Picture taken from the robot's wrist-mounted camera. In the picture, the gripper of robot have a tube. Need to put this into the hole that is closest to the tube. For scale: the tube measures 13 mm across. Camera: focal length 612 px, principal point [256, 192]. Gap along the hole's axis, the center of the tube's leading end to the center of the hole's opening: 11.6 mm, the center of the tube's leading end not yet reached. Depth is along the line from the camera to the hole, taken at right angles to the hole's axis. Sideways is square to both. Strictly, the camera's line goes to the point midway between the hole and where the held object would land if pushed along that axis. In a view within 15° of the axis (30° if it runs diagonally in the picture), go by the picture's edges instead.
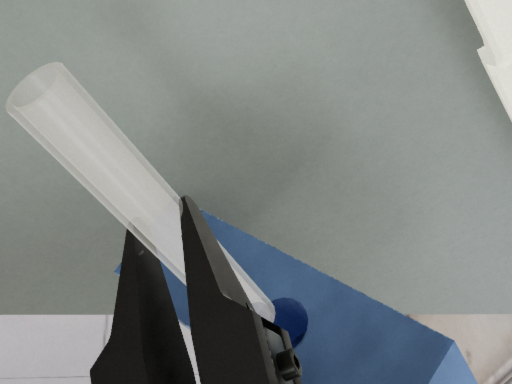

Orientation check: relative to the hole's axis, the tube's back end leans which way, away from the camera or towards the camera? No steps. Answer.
Away
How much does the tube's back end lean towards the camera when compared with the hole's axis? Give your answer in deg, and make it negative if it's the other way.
-3.0
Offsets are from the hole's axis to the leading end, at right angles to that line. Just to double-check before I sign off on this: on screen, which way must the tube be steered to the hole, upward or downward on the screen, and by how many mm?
Upward, 3.5 mm
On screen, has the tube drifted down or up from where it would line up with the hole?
Down
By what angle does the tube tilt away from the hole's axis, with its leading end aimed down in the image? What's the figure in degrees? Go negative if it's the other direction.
2.1
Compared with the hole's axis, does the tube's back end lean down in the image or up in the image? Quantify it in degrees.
2.1° up
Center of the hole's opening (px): [279, 325]
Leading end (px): [254, 318]
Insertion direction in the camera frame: [0.44, 0.56, 0.70]
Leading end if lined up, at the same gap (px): [262, 308]
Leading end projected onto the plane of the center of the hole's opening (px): [271, 334]
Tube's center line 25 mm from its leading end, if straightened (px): [208, 275]
